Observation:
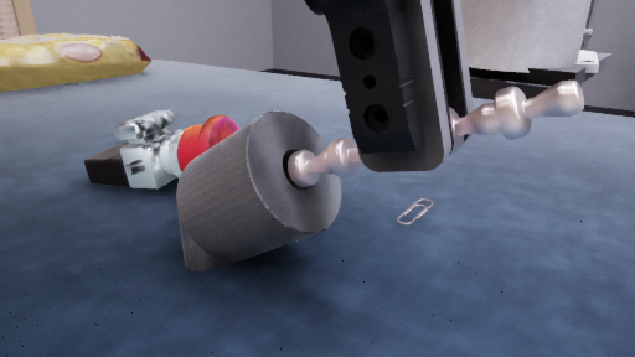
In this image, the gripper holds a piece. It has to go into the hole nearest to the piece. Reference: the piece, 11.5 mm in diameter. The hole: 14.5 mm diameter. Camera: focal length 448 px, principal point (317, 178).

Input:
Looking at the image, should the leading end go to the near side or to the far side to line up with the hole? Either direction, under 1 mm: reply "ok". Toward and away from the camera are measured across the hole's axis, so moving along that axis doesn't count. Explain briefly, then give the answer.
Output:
Leading end at (299, 169), hole at (299, 170)
Gap along the axis ≈ 2.3 mm
Pushed straight in, it lands at (294, 172)
Its miss has a component of 5.3 px to the near side
Scale that way ≈ 1.99 px/mm
Offset = 5.3 / 1.99 = 2.7 mm
So: Far side
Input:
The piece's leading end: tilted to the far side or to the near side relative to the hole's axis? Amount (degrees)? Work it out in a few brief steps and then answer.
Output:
If it were straight, the piece would be seen about 51° from end-on
It's seen about 48° from end-on
Its back end leans 51 - 48 = 3° to the near side, so its leading end points to the far side
So: 3° to the far side
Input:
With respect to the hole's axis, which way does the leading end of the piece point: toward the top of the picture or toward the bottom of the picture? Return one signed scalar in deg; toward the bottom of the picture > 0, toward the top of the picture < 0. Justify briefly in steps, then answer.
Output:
Leading end at (299, 169)
50 mm back along its center line: (447, 130)
If it were straight, that would be at (439, 100)
The difference has a component of 30.1 px toward the bottom of the picture
At about 4.07 px/mm, that's 30.1 / 4.07 = 7.4 mm
Its back end leans asin(7.4 / 50) = 9° that way, so its leading end points toward the top of the picture
So: -9
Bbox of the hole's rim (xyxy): [282, 149, 314, 191]
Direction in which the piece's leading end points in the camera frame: [-0.75, 0.18, 0.64]
